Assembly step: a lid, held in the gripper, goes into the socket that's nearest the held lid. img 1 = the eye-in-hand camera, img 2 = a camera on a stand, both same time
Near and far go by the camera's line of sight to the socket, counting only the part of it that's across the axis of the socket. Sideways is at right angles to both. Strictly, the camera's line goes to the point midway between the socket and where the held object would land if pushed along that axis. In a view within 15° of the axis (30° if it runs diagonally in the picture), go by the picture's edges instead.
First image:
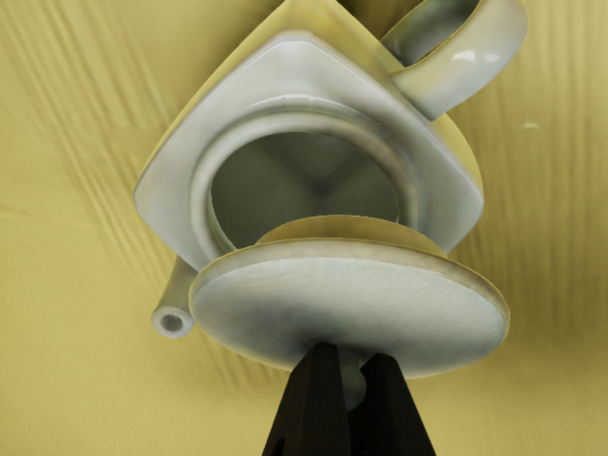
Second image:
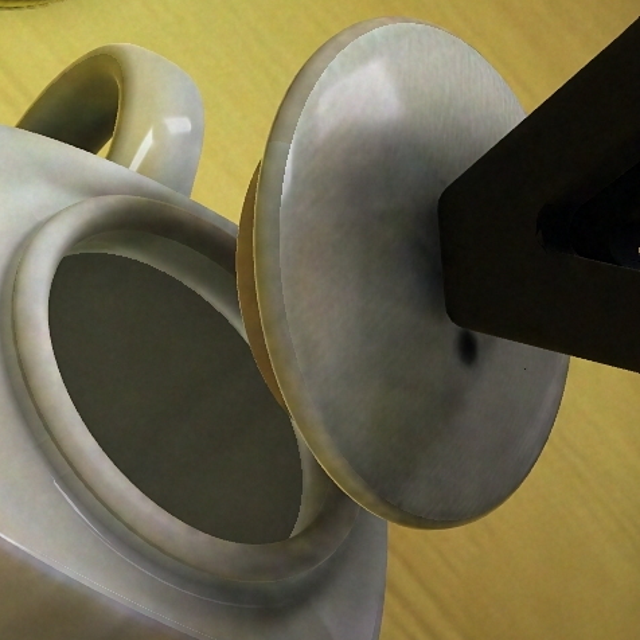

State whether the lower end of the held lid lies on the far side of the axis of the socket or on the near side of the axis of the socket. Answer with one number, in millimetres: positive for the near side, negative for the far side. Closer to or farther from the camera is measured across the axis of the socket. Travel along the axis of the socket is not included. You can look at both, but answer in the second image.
-10.5
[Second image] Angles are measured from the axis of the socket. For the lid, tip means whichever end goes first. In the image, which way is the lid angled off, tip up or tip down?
Tip up
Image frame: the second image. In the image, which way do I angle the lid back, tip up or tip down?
Tip down
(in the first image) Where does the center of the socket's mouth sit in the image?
(300, 222)
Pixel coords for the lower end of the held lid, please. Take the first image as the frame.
(349, 266)
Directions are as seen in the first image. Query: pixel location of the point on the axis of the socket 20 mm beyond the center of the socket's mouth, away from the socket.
(290, 283)
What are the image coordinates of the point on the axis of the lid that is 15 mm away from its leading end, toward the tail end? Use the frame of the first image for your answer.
(344, 342)
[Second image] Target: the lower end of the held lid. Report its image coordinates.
(336, 281)
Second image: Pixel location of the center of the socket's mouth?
(200, 377)
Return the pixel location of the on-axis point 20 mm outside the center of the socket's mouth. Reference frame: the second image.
(317, 285)
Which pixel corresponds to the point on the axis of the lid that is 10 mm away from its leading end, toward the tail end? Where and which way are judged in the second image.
(411, 273)
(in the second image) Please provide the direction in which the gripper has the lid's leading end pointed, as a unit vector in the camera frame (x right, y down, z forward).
[-0.74, 0.11, 0.66]
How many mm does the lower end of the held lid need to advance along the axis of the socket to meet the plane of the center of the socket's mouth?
14.8 mm
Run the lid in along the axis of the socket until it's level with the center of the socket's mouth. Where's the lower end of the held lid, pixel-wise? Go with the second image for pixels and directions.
(251, 348)
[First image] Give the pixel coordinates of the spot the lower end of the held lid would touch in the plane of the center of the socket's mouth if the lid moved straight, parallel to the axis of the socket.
(351, 222)
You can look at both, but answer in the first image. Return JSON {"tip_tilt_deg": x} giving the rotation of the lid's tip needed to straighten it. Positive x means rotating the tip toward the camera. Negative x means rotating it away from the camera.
{"tip_tilt_deg": -25.2}
